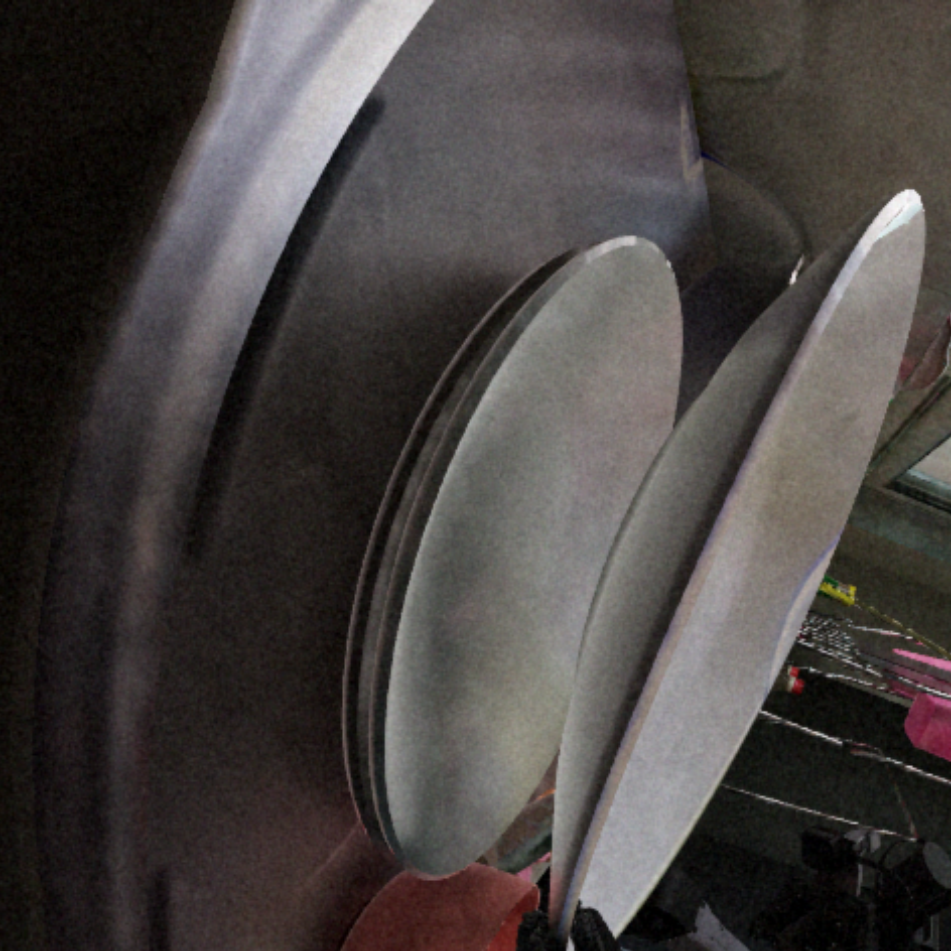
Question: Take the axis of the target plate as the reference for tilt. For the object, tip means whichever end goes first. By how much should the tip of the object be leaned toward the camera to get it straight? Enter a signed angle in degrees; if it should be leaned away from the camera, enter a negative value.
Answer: 8°
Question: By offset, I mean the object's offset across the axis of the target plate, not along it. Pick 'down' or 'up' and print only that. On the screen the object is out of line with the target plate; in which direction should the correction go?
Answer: down
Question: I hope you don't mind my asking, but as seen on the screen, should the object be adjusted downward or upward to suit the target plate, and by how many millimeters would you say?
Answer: Downward, 14.3 mm
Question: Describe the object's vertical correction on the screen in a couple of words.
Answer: Move it down
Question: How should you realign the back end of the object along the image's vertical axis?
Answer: Tilt it up
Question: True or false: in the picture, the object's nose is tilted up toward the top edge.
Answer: True
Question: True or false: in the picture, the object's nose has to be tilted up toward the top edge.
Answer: False
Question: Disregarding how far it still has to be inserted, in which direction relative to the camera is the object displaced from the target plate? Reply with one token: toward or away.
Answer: toward
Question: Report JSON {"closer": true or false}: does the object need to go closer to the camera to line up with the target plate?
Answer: {"closer": false}
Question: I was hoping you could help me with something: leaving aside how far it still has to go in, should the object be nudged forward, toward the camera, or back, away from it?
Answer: back
